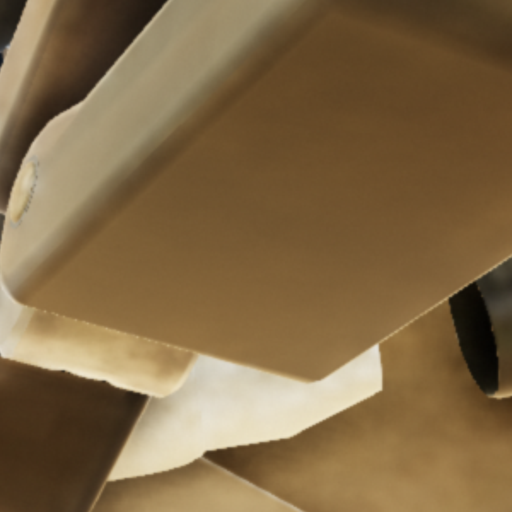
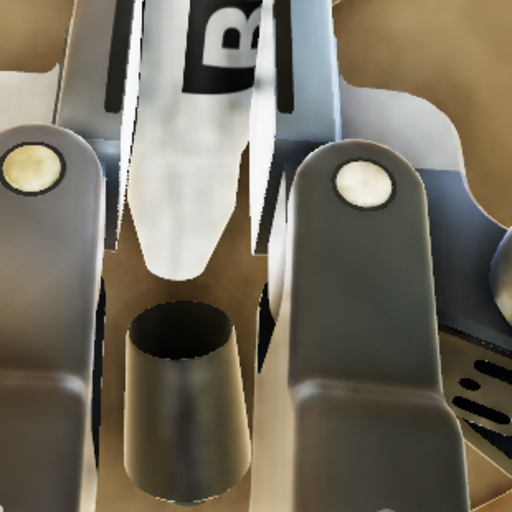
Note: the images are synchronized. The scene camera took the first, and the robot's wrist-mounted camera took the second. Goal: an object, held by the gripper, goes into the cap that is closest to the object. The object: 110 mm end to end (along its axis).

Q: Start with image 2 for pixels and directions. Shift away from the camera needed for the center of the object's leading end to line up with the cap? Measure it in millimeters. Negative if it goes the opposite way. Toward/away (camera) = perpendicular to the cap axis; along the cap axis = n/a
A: 0.4
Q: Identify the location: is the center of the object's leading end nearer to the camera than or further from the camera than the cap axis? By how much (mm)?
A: 0.4 mm nearer
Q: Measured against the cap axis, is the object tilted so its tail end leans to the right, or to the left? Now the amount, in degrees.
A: 7° right
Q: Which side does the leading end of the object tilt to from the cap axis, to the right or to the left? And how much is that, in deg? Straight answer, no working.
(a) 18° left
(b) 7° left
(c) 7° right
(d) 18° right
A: b
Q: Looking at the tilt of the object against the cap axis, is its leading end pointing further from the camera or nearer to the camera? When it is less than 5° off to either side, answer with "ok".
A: ok
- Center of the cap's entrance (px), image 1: (474, 326)
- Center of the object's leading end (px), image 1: (374, 351)
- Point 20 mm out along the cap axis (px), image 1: (288, 375)
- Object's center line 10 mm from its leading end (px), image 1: (277, 366)
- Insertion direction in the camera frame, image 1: [0.96, -0.24, 0.15]
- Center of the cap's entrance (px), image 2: (180, 330)
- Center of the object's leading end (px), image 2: (175, 264)
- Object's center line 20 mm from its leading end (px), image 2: (187, 131)
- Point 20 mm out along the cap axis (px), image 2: (173, 203)
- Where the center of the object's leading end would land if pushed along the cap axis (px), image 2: (179, 331)
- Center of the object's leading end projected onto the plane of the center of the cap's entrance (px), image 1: (475, 324)
